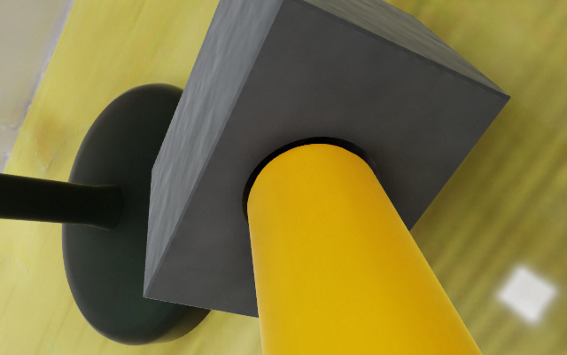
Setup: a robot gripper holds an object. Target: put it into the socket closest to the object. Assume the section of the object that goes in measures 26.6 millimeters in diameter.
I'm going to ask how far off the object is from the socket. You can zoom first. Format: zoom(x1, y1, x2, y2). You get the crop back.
zoom(110, 35, 430, 355)
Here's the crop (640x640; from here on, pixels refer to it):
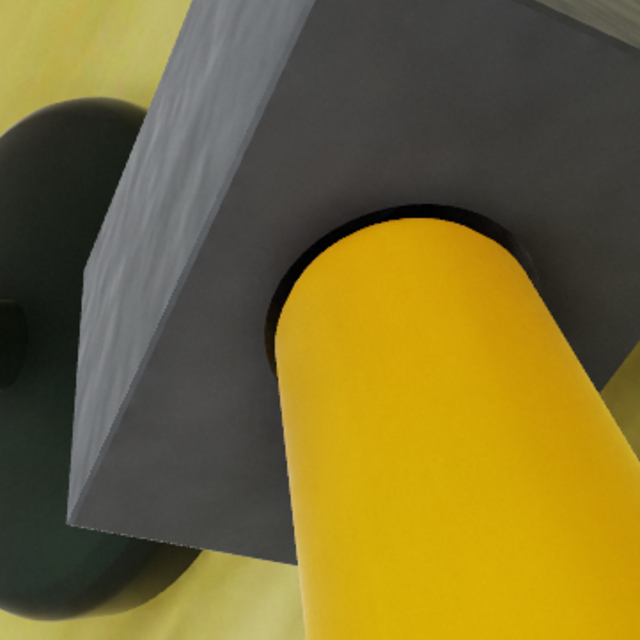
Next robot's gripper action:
Move the object 3 mm further from the camera. Then guide it straight in.
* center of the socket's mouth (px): [405, 326]
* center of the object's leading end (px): [401, 318]
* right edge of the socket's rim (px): [538, 278]
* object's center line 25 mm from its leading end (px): [467, 515]
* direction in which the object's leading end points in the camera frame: [-0.15, -0.56, 0.81]
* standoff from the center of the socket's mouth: 2 mm
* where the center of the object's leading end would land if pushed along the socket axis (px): [397, 307]
